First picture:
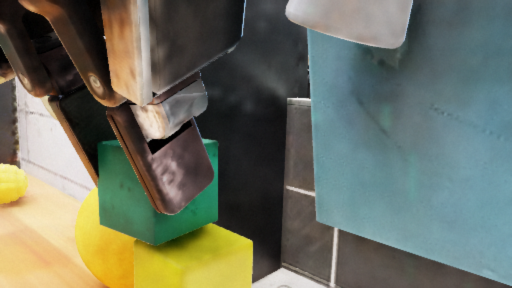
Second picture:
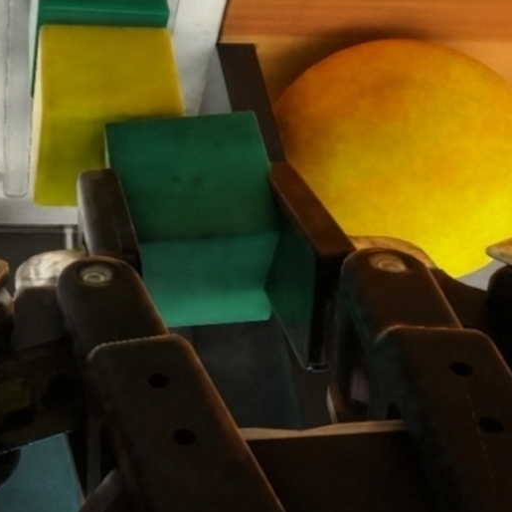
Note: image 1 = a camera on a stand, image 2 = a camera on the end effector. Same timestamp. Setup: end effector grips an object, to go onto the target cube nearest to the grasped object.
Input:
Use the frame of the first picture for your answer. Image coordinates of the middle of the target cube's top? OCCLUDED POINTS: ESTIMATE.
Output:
(194, 238)

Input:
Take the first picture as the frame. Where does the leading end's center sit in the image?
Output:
(160, 222)

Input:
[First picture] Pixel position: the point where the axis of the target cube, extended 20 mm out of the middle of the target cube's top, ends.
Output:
(194, 181)

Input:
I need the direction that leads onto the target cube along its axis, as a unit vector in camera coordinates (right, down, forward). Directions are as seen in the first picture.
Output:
[-0.03, 0.98, 0.18]

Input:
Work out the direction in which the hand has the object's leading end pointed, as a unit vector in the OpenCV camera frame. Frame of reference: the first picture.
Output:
[-0.02, 0.99, 0.17]

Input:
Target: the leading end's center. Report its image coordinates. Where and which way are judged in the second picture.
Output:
(176, 164)

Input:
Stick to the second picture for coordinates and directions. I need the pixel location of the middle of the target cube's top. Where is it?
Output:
(106, 167)

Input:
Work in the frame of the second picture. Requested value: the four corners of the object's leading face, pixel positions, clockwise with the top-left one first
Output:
(104, 121), (254, 109), (240, 203), (106, 214)

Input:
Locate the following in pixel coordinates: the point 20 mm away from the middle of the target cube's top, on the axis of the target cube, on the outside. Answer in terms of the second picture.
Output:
(113, 244)

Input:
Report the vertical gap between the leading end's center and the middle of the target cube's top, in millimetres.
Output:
3

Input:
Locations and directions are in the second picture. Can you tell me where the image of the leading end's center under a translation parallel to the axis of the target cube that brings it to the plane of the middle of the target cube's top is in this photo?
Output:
(174, 155)

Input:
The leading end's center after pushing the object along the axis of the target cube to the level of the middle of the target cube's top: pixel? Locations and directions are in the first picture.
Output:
(160, 230)

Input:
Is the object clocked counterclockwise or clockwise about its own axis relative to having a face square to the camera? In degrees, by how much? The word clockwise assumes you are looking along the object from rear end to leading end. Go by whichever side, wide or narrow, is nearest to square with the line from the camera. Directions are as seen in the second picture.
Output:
9° clockwise

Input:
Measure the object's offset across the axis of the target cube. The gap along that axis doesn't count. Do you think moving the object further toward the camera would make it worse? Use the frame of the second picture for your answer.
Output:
Yes

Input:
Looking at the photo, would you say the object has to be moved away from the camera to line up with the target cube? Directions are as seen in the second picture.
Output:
Yes

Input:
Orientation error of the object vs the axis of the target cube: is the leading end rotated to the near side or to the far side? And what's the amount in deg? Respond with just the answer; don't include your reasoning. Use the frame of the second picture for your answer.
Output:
0°

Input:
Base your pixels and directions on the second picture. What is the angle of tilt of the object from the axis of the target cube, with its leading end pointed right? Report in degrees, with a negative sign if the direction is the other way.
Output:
-1

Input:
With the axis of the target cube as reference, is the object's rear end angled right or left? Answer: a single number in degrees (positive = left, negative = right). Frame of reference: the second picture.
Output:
-1

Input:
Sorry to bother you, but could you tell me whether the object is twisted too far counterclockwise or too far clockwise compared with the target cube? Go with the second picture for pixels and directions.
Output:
Counterclockwise

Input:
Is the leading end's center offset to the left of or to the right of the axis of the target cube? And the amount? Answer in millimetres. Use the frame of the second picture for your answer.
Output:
14 mm right

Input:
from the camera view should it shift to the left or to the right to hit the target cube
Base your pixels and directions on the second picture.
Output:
to the left
